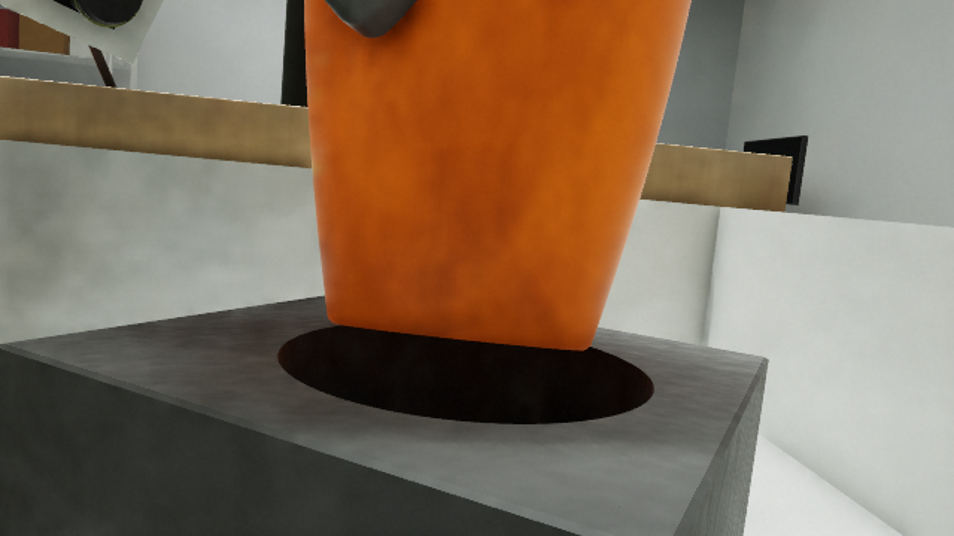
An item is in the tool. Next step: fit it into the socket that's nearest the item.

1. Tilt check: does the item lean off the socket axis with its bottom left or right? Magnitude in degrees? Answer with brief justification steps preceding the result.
Bottom at x=459, y=336
50 mm back along its center line: x=485, y=87
If it were straight, that would be at x=483, y=74
The difference has a component of 3.7 px right
At about 5.18 px/mm, that's 3.7 / 5.18 = 0.7 mm
Its top leans asin(0.7 / 50) = 1° that way, so its bottom points left
Answer: left, 1°
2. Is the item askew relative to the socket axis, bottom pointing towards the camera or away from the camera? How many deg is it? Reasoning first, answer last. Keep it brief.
If it were straight, the item would be seen about 78° from end-on
It's seen about 89° from end-on
Its top leans 89 - 78 = 11° away from the camera, so its bottom points towards the camera
Answer: towards, 11°
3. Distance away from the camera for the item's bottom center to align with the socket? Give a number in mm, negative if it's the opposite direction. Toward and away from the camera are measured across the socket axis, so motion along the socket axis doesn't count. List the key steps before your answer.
Bottom at x=459, y=336, socket at x=467, y=360
Gap along the axis ≈ 5.1 mm
Pushed straight in, it lands at x=456, y=362
Its miss has a component of 3.0 px towards the camera
Scale that way ≈ 1.27 px/mm
Offset = 3.0 / 1.27 = 2.4 mm
Answer: +2.4
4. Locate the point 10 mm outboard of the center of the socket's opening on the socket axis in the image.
x=471, y=310
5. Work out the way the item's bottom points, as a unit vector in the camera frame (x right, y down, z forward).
[-0.10, 0.99, -0.08]
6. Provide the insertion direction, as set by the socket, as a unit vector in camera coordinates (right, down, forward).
[-0.09, 0.99, 0.12]
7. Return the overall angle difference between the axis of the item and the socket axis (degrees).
11°
